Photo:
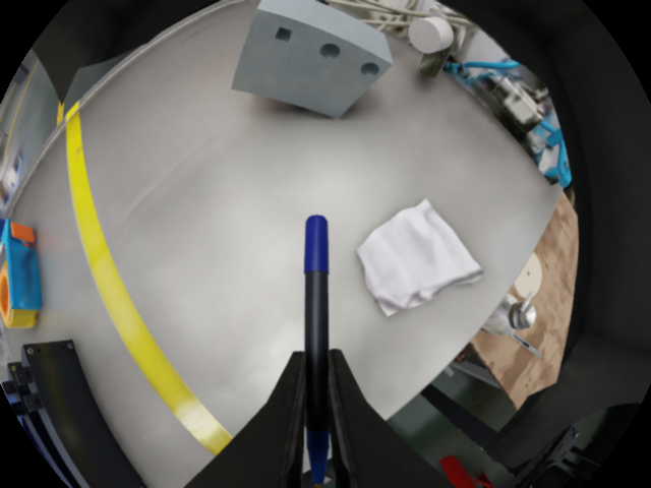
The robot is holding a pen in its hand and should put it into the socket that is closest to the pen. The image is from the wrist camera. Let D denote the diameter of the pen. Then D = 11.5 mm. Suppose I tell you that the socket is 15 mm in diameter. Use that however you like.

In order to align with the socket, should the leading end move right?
Yes
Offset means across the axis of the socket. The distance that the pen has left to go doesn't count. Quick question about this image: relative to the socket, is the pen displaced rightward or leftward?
It's displaced leftward.
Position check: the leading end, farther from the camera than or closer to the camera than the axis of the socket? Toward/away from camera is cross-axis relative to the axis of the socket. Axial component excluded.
Farther
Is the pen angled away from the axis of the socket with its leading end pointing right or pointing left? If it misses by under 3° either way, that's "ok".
ok
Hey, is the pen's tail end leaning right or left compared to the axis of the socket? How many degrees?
0.9° right
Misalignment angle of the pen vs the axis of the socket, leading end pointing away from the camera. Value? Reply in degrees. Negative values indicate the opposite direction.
10.8
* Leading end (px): [316, 219]
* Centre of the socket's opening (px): [329, 51]
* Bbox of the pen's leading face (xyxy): [306, 213, 327, 223]
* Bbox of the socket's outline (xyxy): [319, 43, 340, 58]
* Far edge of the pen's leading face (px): [316, 223]
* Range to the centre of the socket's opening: 20.3 cm
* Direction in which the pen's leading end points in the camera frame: [-0.01, -0.93, 0.37]
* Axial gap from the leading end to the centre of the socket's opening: 133.6 mm
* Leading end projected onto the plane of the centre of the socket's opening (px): [321, 54]
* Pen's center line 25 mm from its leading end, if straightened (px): [315, 269]
